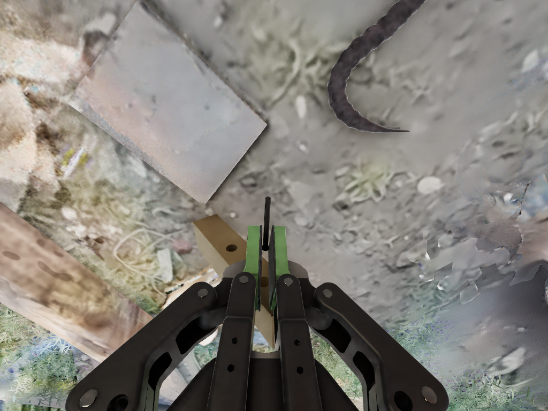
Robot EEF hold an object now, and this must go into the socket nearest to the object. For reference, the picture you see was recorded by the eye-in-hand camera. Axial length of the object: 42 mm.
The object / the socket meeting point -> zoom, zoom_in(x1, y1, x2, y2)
zoom_in(200, 170, 320, 290)
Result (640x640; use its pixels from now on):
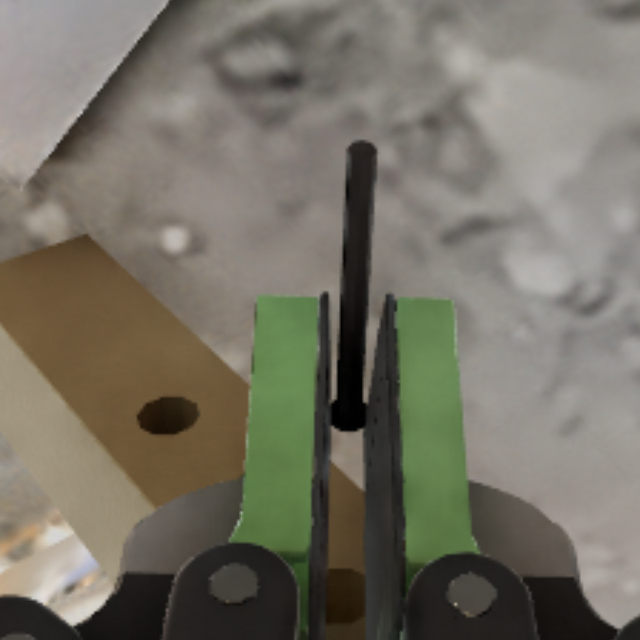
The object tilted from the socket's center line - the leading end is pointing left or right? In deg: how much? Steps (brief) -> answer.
Leading end at [348, 417]
30 mm back along its center line: [357, 233]
If it were straight, that would be at [339, 213]
The difference has a component of 16.7 px right
At about 8.62 px/mm, that's 16.7 / 8.62 = 1.9 mm
Its back end leans asin(1.9 / 30) = 4° that way, so its leading end points left
Final answer: left, 4°
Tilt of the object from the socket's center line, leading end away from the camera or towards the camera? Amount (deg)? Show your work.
Leading end at [348, 417]
30 mm back along its center line: [357, 233]
If it were straight, that would be at [339, 213]
The difference has a component of 18.0 px towards the camera
At about 4.24 px/mm, that's 18.0 / 4.24 = 4.2 mm
Its back end leans asin(4.2 / 30) = 8° that way, so its leading end points away from the camera
Final answer: away, 8°
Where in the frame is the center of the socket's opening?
[338, 595]
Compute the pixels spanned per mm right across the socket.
7.2
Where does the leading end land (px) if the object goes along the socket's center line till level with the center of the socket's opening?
[355, 594]
